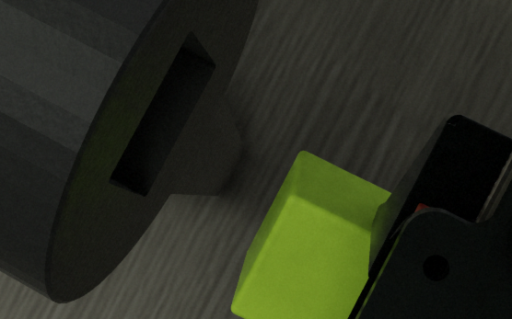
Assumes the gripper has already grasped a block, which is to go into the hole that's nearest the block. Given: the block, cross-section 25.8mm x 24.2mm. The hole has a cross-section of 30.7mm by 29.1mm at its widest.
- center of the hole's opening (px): (166, 119)
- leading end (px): (266, 226)
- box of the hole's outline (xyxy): [107, 29, 216, 197]
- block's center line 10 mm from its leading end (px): (316, 251)
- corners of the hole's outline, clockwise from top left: (190, 29), (216, 65), (145, 197), (107, 182)
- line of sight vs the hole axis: 76°
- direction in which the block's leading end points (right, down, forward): [-0.90, -0.44, -0.02]
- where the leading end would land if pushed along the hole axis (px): (145, 161)
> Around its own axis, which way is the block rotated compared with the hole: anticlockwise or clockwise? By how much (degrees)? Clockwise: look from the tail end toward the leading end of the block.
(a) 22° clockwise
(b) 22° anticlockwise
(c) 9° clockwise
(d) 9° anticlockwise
b
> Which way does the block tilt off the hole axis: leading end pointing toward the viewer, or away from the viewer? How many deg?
11° toward
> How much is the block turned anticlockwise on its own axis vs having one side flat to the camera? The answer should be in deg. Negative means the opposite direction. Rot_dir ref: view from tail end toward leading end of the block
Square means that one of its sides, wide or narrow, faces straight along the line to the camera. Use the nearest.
22
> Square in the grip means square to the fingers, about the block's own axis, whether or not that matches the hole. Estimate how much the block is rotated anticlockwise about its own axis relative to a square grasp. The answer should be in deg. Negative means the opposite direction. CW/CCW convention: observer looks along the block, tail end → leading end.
12
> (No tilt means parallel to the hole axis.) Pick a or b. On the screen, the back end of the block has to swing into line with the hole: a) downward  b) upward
a
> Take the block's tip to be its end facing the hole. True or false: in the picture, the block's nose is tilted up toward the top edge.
False
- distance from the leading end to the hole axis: 9 mm
